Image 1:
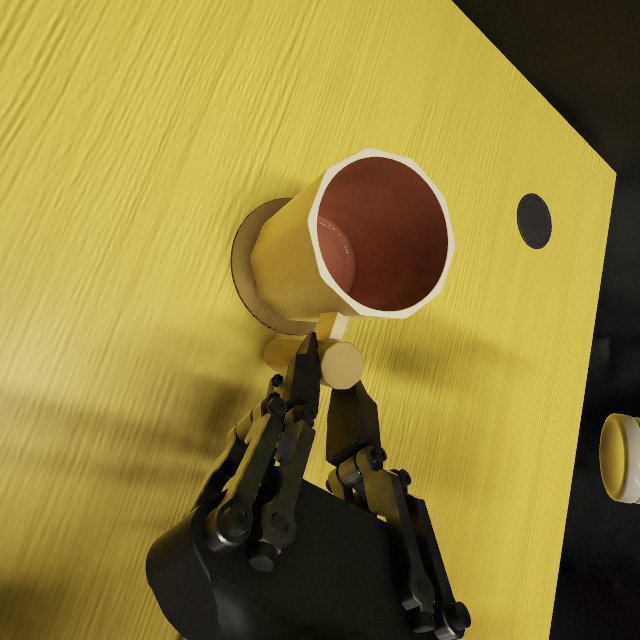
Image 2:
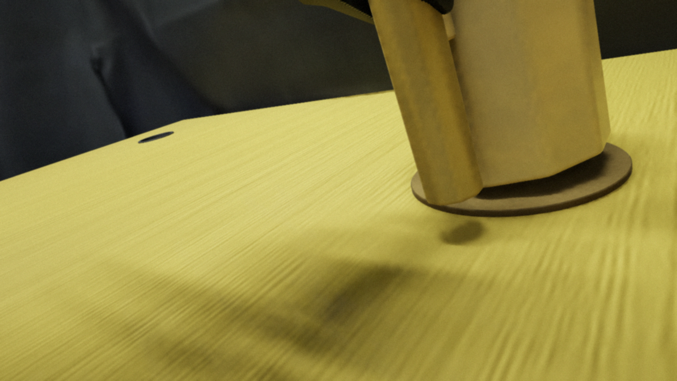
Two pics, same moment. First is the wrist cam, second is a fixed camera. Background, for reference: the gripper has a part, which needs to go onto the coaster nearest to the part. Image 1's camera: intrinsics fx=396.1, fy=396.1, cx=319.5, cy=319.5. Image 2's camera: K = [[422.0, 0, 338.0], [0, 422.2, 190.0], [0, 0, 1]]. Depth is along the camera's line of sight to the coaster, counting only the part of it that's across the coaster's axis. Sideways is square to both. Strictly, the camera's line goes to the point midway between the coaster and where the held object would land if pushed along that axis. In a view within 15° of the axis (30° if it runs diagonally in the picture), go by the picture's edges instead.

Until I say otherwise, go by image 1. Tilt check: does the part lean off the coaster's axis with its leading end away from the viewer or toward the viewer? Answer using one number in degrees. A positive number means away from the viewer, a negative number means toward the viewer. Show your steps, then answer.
If it were straight, the part would be seen about 29° from end-on
It's seen about 24° from end-on
Its back end leans 29 - 24 = 5° toward the viewer, so its leading end points away from the viewer
=> +5

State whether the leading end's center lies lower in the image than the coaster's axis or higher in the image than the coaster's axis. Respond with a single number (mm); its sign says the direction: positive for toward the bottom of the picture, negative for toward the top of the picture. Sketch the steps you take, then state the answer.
Leading end at [307, 265], coaster at [299, 266]
Gap along the axis ≈ 8.1 mm
Pushed straight on, it lands at [302, 267]
Its miss has a component of 1.8 px toward the bottom of the picture
Scale that way ≈ 1.38 px/mm
Offset = 1.8 / 1.38 = 1.3 mm
=> +1.3

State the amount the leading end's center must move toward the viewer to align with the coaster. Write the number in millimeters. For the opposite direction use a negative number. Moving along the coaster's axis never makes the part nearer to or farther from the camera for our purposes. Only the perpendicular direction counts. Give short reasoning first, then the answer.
Image 1: leading end at [307, 265], coaster at [299, 266]
Image 2: leading end at [513, 151], coaster at [510, 166]
Let g be the gap along the axis, d the offset away from image 1's camera, and s the offset downward in image 1
s ≈ 1.3 mm
In image 1 it looks 5.4 mm out along the axis: 0.47 g + 0.88 d = 5.4
In image 2 it looks 7.4 mm out along the axis: 0.94 g + 0.14 d - 0.31 s = 7.4
Solving: g = 8.0 mm, d = 1.9 mm
=> +1.9

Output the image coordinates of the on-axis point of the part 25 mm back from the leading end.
[321, 260]

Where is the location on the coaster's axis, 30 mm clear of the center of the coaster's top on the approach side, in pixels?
[319, 259]

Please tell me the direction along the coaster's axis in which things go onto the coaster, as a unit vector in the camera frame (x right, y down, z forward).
[-0.49, 0.04, 0.87]

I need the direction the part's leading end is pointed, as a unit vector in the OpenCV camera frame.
[-0.40, 0.02, 0.91]

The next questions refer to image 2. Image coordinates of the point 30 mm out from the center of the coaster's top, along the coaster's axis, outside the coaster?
[504, 108]

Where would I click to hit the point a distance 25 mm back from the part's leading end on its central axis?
[503, 103]

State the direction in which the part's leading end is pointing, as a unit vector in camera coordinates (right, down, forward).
[0.33, 0.89, 0.31]

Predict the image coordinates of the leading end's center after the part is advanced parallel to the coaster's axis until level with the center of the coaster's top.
[515, 166]

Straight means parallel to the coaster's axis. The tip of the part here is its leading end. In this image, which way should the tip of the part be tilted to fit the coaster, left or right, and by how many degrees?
Left, 5 degrees

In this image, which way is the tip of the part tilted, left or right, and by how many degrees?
Right, 5 degrees

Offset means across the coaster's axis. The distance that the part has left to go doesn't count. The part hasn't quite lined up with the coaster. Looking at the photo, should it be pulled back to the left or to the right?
It should be pulled back to the left.

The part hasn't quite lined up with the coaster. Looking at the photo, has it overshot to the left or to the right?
It has overshot to the right.
